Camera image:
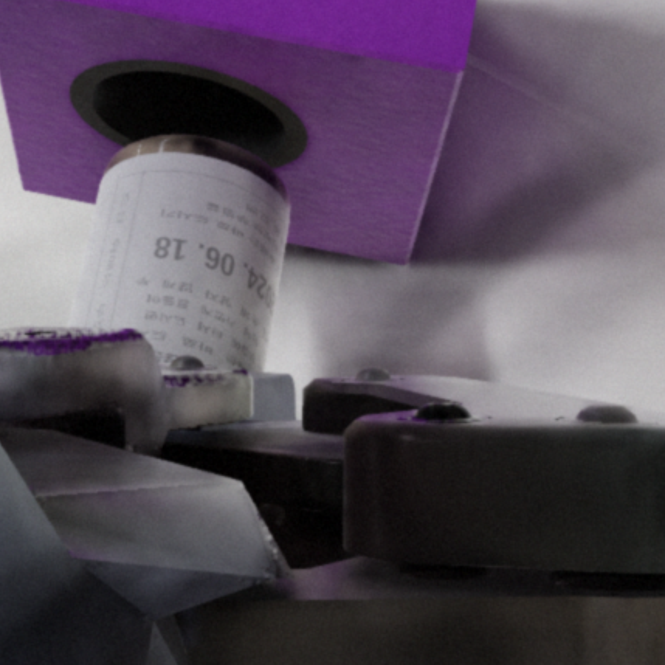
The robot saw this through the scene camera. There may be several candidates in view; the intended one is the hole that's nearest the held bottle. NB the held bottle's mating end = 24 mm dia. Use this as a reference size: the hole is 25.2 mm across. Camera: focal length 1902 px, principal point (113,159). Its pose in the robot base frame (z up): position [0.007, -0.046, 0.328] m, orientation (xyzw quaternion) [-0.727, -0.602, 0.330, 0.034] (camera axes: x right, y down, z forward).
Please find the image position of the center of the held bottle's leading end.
(198,181)
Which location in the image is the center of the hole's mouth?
(187,118)
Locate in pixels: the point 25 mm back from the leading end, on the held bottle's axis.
(163,356)
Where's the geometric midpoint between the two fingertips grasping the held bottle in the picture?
(153,455)
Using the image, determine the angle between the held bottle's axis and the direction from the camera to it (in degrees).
58°
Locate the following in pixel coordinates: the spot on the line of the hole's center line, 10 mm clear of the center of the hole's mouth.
(170,189)
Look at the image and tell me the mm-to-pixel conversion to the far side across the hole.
3.3
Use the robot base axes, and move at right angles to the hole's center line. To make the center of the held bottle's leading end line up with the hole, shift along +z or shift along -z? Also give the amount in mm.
+z, 2.6 mm
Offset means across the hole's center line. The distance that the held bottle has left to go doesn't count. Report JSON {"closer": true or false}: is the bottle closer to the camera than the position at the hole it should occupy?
{"closer": false}
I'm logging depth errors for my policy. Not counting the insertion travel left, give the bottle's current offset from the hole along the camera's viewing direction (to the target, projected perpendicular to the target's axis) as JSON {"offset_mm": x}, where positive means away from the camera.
{"offset_mm": 1.2}
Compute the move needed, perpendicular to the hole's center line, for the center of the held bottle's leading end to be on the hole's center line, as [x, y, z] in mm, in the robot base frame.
[-0.7, -2.1, 2.6]
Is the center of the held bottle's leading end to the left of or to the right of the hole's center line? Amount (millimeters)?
Right, 3.2 mm
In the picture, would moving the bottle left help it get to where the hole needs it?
Yes
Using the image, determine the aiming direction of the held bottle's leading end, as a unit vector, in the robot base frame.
[-0.97, 0.21, -0.13]
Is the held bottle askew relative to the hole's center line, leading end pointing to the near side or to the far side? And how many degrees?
Far side, 10°
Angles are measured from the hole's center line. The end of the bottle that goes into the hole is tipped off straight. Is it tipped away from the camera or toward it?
away
